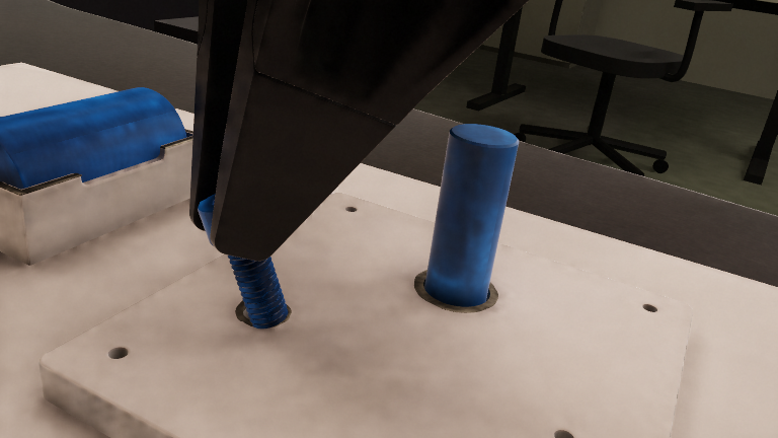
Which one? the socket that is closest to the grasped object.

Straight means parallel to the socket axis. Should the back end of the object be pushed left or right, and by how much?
Right, 18°

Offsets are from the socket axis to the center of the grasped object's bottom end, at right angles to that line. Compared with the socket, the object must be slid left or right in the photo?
Left

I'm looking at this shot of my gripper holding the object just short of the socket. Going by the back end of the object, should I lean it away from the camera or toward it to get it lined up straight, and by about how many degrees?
Toward the camera, 4°

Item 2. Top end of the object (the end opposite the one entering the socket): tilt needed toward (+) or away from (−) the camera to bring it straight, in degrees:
4°

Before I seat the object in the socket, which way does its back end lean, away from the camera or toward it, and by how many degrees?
Away from the camera, by 4 degrees.

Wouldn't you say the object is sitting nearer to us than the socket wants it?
Yes

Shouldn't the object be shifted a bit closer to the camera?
No

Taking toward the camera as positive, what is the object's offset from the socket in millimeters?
8 mm
